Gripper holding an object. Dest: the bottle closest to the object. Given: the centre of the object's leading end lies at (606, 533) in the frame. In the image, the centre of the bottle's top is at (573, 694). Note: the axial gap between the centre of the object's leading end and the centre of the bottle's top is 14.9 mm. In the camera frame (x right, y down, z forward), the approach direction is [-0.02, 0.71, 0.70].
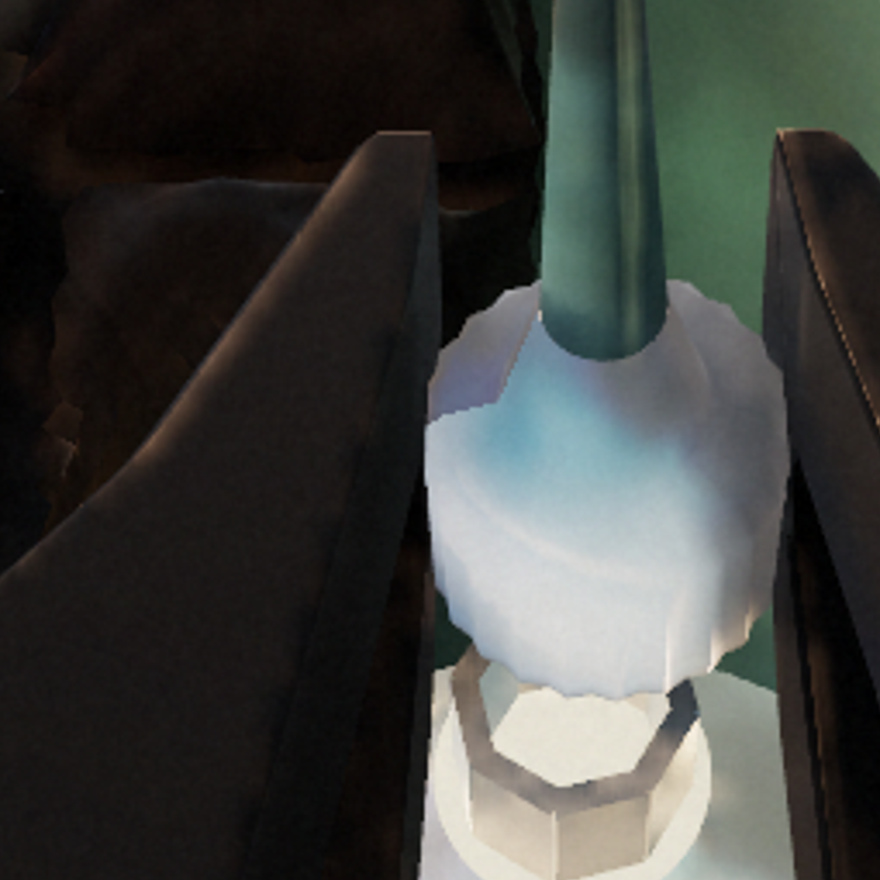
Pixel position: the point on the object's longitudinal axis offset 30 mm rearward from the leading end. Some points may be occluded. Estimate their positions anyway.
(600, 129)
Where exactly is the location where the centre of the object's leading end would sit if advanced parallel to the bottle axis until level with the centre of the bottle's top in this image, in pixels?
(601, 689)
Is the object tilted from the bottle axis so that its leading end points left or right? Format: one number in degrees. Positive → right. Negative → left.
1
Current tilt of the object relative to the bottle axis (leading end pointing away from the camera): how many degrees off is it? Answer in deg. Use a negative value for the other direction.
1
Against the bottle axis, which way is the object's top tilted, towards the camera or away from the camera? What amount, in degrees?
Towards, 1°
